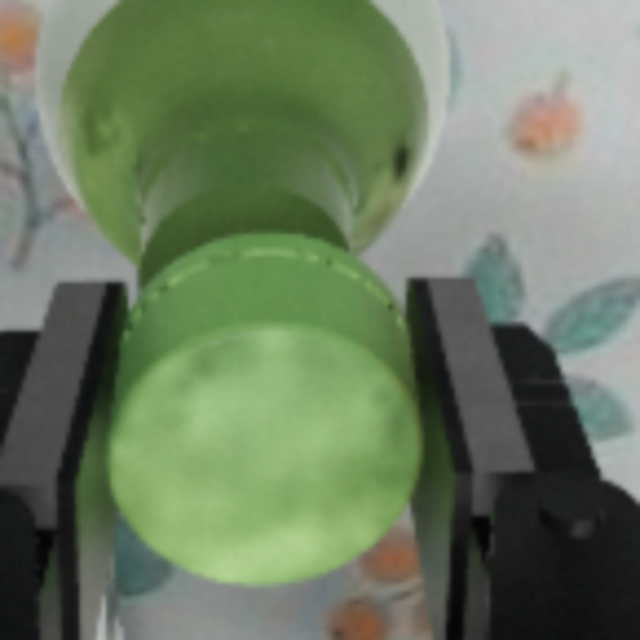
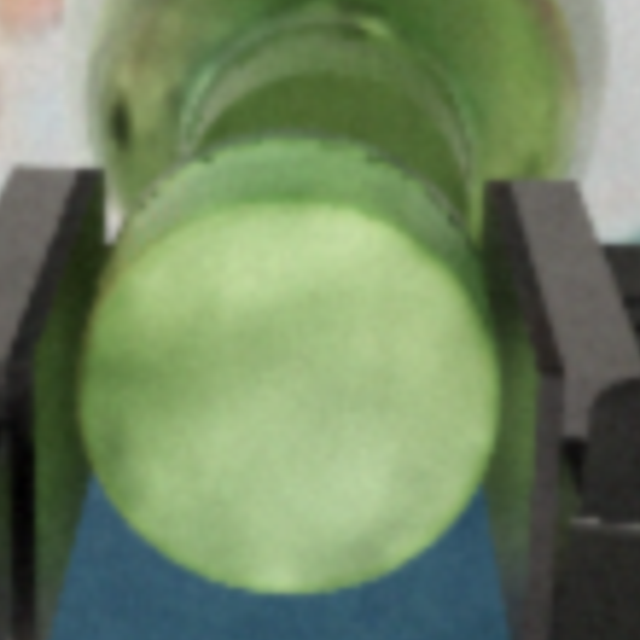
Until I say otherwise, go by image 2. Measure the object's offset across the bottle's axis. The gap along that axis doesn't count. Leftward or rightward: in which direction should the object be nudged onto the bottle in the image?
Rightward

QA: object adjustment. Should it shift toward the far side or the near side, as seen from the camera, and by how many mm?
Near side, 2 mm
